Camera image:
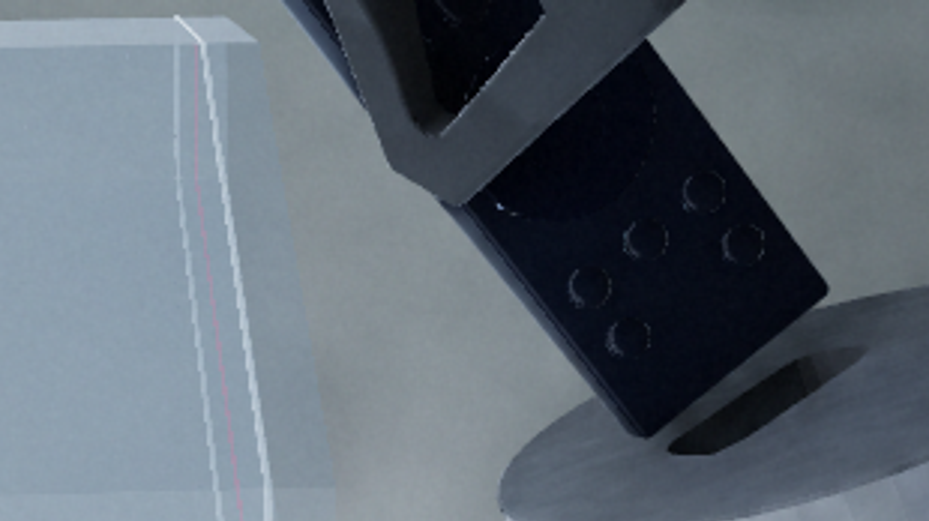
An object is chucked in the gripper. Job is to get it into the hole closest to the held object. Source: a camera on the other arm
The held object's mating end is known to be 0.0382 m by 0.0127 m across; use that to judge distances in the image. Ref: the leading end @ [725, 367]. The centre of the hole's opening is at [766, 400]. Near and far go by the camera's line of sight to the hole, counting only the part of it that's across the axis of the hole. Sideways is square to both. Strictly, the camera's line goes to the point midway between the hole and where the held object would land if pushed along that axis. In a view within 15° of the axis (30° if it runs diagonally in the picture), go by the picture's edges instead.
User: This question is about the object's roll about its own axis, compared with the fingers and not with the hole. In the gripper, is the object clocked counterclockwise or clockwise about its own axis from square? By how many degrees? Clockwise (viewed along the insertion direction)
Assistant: clockwise, 18 deg
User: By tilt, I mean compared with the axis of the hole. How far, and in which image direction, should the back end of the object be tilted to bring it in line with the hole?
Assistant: 14° to the right
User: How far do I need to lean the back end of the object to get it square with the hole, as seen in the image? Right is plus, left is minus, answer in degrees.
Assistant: 14°
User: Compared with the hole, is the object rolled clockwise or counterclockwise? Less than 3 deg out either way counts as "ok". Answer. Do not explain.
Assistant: clockwise
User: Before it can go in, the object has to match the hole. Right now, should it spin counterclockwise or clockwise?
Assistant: counterclockwise
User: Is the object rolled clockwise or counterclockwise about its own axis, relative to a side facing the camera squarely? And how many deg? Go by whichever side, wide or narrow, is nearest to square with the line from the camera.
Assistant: counterclockwise, 23 deg
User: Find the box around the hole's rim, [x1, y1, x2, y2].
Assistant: [667, 345, 868, 455]
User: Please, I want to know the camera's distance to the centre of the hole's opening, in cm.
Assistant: 25.1 cm
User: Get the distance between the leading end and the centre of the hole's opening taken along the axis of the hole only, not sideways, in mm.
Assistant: 8 mm
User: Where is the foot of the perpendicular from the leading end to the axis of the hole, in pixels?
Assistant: [751, 357]
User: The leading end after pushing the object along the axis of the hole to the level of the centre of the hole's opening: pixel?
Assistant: [741, 409]
